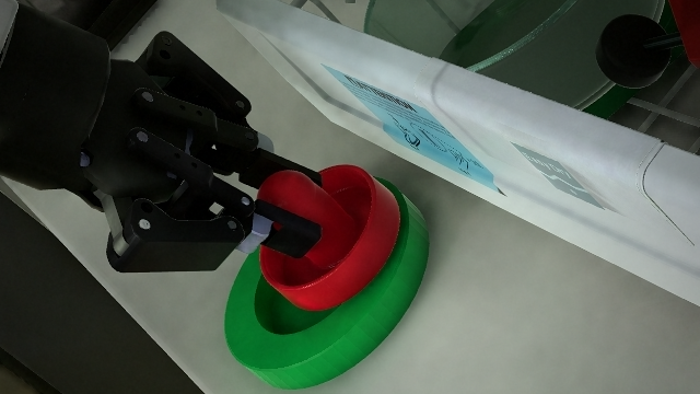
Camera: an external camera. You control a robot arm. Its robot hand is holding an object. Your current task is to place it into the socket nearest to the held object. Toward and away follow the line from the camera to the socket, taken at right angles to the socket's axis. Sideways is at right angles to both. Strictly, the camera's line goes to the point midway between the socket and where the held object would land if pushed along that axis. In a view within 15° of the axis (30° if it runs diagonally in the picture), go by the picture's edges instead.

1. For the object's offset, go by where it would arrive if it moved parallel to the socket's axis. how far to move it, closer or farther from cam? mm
farther, 9.2 mm

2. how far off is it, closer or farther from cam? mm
closer, 9.2 mm

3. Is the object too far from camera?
No

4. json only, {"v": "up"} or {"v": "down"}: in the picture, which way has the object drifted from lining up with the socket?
{"v": "up"}

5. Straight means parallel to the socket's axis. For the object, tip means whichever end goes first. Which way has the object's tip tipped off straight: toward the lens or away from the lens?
Away from the lens, by 3.4°.

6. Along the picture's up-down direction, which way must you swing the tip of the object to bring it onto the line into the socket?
Downward

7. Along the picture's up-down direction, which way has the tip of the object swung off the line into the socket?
Upward

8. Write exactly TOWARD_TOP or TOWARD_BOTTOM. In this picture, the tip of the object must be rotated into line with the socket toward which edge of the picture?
TOWARD_BOTTOM
